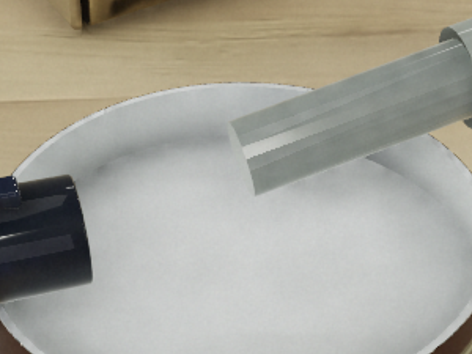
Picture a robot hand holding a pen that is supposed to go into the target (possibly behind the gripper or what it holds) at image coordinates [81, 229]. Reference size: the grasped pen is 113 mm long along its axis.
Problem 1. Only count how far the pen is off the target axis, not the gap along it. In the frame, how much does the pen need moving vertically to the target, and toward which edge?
4 mm, toward the bottom edge
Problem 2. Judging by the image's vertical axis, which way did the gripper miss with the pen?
Up
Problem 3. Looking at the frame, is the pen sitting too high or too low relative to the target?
Too high
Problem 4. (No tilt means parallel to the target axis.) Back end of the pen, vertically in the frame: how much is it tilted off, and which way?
9°, up
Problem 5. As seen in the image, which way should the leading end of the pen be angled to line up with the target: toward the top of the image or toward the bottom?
top
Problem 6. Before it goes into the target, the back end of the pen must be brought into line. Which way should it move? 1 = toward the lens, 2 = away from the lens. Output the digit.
2
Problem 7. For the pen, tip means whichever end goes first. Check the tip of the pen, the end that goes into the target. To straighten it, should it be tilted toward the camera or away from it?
Toward the camera
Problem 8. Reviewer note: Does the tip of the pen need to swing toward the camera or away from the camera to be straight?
The tip needs to swing 5° toward the camera.
